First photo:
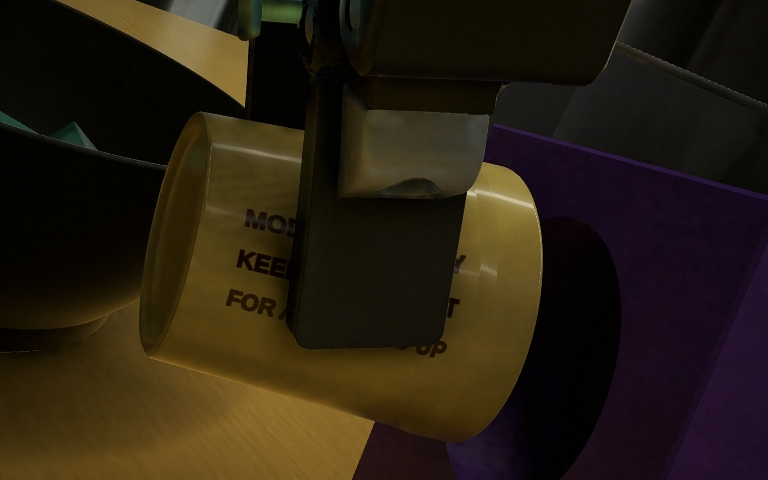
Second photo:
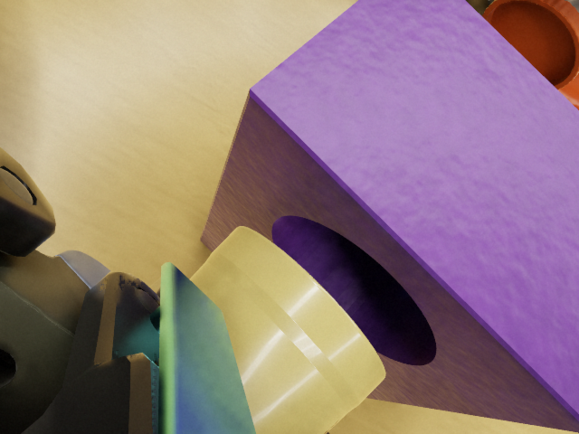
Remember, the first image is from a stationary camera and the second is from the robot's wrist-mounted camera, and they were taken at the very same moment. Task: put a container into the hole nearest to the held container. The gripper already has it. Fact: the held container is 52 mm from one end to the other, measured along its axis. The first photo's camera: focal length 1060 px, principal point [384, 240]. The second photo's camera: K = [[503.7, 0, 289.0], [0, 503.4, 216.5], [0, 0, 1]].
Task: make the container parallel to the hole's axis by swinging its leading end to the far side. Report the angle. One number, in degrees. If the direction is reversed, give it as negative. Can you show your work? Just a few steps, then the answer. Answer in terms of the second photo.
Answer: If it were straight, the container would be seen about 74° from end-on
It's seen about 81° from end-on
Its tail end leans 81 - 74 = 7° to the far side, so its leading end points to the near side
Final answer: 7
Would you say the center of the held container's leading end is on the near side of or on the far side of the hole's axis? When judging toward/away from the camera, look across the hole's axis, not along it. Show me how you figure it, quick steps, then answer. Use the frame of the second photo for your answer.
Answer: The second photo: leading end at [307, 302], hole at [346, 293]
The first photo: leading end at [470, 302], hole at [523, 358]
Let g be the gap along the axis, d the offset away from the second photo's camera, and s the offset to the right in the second photo
s ≈ -5.3 mm
In the second photo it looks 7.2 mm out along the axis: 0.94 g + 0.33 d + 0.01 s = 7.2
In the first photo it looks -6.3 mm across the axis (down is positive): 1.0 d + 0.01 s = -6.3
Solving: g = 9.9 mm, d = -6.2 mm
Final answer: Near side
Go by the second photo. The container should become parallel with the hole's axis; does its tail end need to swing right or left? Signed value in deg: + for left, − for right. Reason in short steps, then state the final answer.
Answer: Leading end at [307, 302]
10 mm back along its center line: [274, 334]
If it were straight, that would be at [276, 335]
The difference has a component of 2.3 px left
At about 4.72 px/mm, that's 2.3 / 4.72 = 0.5 mm
Its tail end leans asin(0.5 / 10) = 3° that way, so its leading end points right
Final answer: -3
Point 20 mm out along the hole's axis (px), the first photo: [422, 326]
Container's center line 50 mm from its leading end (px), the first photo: [181, 244]
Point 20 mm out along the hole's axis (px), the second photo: [290, 357]
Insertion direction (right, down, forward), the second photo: [0.66, -0.65, 0.36]
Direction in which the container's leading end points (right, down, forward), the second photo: [0.71, -0.66, 0.25]
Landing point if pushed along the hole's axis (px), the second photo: [335, 271]
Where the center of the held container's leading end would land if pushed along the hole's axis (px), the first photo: [517, 318]
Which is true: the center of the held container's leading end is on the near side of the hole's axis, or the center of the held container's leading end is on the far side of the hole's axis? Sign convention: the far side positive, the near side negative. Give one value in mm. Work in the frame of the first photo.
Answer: 5.3
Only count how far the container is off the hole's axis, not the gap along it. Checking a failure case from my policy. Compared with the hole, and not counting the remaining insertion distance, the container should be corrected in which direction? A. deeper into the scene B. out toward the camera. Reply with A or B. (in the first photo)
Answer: B
